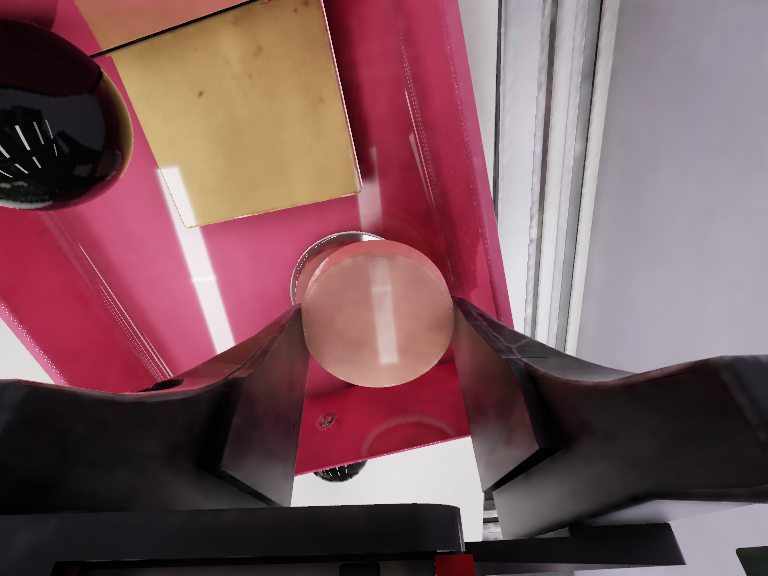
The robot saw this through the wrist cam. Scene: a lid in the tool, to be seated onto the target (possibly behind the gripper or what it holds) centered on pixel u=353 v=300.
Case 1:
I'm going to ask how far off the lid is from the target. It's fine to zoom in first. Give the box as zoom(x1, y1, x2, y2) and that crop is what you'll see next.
zoom(240, 140, 540, 440)
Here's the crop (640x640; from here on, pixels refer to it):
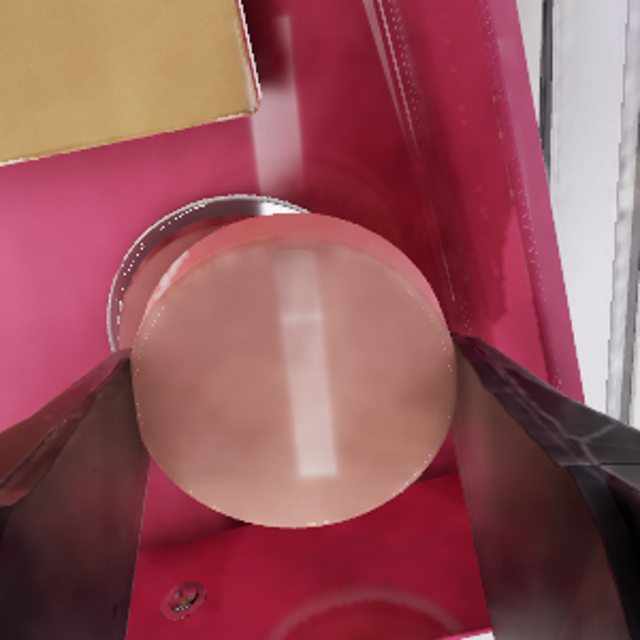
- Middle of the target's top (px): [243, 341]
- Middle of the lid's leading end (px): [293, 360]
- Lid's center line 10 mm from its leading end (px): [293, 386]
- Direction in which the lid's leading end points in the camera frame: [-0.02, -0.40, 0.91]
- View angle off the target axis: 27 degrees
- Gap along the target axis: 11.5 mm
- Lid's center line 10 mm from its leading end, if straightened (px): [294, 387]
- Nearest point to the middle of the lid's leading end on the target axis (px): [240, 370]

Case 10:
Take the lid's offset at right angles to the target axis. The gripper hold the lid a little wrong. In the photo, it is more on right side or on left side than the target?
Right side

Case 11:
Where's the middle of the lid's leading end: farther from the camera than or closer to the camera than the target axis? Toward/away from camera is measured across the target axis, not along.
Closer

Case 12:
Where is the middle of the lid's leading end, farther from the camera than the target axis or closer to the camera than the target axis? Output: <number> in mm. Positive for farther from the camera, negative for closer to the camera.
-2.5

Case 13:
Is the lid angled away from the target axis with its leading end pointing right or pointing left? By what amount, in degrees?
Right, 1 degree

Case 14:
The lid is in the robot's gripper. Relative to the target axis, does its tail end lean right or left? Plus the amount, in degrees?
Left, 1 degree
